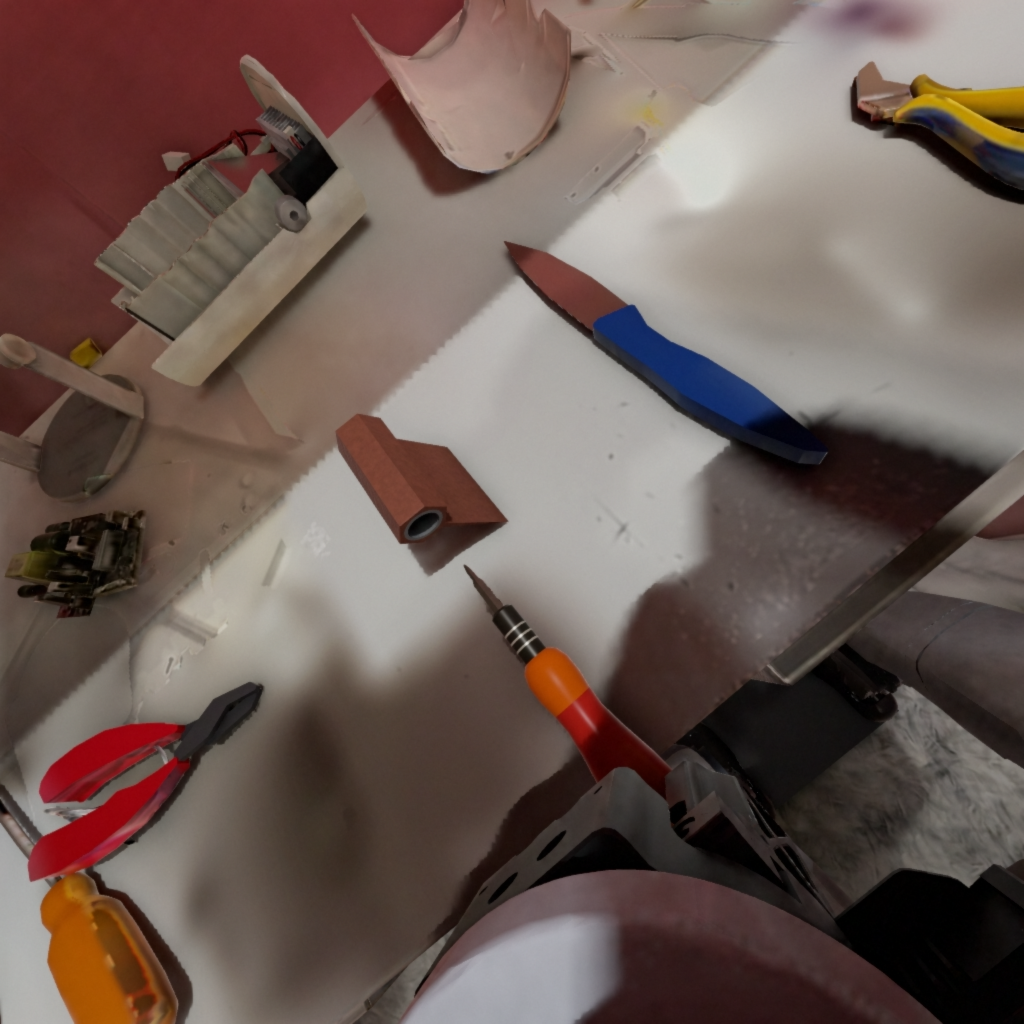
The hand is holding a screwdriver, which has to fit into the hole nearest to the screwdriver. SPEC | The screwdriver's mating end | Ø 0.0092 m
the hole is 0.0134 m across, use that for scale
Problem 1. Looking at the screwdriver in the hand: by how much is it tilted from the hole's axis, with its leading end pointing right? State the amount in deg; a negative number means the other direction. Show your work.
Leading end at [464, 564]
50 mm back along its center line: [552, 676]
If it were straight, that would be at [546, 679]
The difference has a component of 6.3 px right
At about 3.09 px/mm, that's 6.3 / 3.09 = 2.0 mm
Its tail end leans asin(2.0 / 50) = 2° that way, so its leading end points left
=> -2

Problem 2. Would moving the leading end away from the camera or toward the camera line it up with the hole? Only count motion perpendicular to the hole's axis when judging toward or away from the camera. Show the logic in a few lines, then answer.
Leading end at [464, 564], hole at [423, 525]
Gap along the axis ≈ 20.8 mm
Pushed straight in, it lands at [435, 525]
Its miss has a component of 6.7 px away from the camera
Scale that way ≈ 1.33 px/mm
Offset = 6.7 / 1.33 = 5.0 mm
=> toward

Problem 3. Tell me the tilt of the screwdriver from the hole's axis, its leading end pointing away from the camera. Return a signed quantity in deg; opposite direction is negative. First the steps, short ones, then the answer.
If it were straight, the screwdriver would be seen about 66° from end-on
It's seen about 71° from end-on
Its tail end leans 71 - 66 = 5° away from the camera, so its leading end points toward the camera
=> -5

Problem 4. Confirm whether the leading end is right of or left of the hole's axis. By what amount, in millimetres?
right, 3.6 mm
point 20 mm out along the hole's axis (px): [451, 564]
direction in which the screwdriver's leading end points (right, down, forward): [-0.62, -0.70, 0.35]
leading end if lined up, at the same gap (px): [452, 566]
